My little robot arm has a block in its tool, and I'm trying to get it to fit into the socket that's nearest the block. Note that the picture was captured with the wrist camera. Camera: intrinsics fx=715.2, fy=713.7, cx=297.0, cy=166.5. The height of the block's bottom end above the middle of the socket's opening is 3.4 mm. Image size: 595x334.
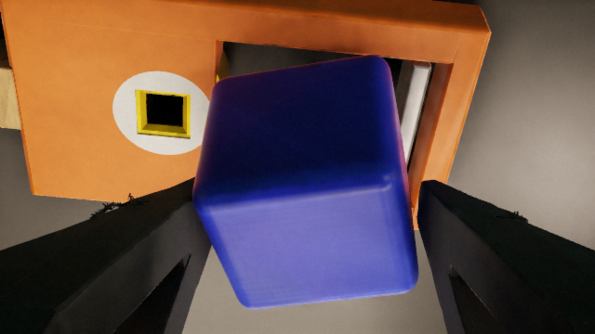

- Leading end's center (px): (313, 124)
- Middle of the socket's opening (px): (323, 130)
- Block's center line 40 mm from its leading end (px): (311, 251)
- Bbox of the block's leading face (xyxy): [214, 47, 402, 188]
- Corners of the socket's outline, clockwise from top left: (215, 39), (452, 64), (413, 207), (210, 188)
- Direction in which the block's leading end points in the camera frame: [0.03, -0.69, 0.72]
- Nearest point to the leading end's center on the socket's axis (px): (323, 138)
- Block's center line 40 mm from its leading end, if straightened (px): (311, 237)
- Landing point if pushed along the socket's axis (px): (313, 116)

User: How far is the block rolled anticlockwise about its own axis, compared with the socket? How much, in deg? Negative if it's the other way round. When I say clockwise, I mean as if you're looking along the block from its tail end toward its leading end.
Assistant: 18

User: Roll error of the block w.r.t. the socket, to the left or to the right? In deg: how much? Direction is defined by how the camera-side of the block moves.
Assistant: Left, 18 degrees

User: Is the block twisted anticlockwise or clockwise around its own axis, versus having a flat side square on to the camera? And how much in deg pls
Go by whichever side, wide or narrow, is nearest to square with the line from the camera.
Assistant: Anticlockwise, 12 degrees

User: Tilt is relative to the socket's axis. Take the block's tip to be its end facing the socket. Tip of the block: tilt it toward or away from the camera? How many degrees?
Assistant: Away, 6°

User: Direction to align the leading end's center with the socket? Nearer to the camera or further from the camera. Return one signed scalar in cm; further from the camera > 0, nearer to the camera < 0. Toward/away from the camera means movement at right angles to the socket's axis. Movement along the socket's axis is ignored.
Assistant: 0.42

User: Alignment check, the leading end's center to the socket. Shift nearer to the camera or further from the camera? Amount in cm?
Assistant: Further, 0.42 cm
